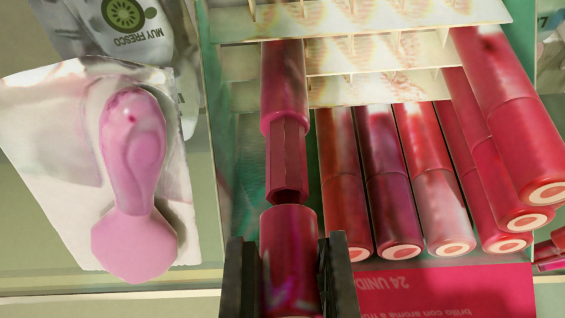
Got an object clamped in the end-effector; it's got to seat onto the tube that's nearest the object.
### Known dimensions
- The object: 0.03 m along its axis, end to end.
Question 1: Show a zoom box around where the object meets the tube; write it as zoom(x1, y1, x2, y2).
zoom(160, 98, 380, 318)
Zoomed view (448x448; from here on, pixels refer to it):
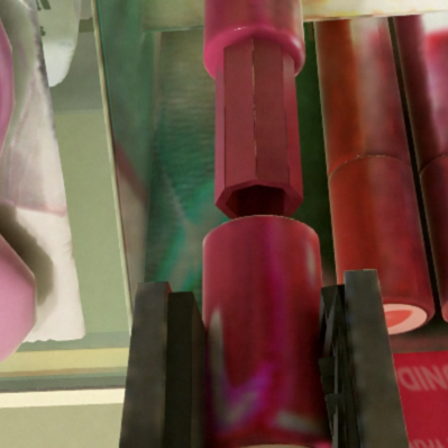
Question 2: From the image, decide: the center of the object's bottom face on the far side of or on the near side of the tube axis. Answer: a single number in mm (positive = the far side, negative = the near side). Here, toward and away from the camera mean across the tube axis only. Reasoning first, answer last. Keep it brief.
Leading end at (260, 242), tube at (258, 202)
Gap along the axis ≈ 4.6 mm
Pushed straight on, it lands at (259, 214)
Its miss has a component of 11.7 px to the far side
Scale that way ≈ 3.4 px/mm
Offset = 11.7 / 3.4 = 3.4 mm
So: 3.4
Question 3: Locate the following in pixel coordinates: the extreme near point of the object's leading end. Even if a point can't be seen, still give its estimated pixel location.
(259, 213)
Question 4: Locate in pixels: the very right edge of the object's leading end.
(318, 239)
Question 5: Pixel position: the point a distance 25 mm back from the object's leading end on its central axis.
(267, 416)
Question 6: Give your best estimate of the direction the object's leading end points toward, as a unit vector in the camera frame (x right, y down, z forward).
[-0.03, -0.81, 0.58]
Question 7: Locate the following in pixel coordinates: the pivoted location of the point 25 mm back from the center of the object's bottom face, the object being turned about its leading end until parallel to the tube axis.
(266, 416)
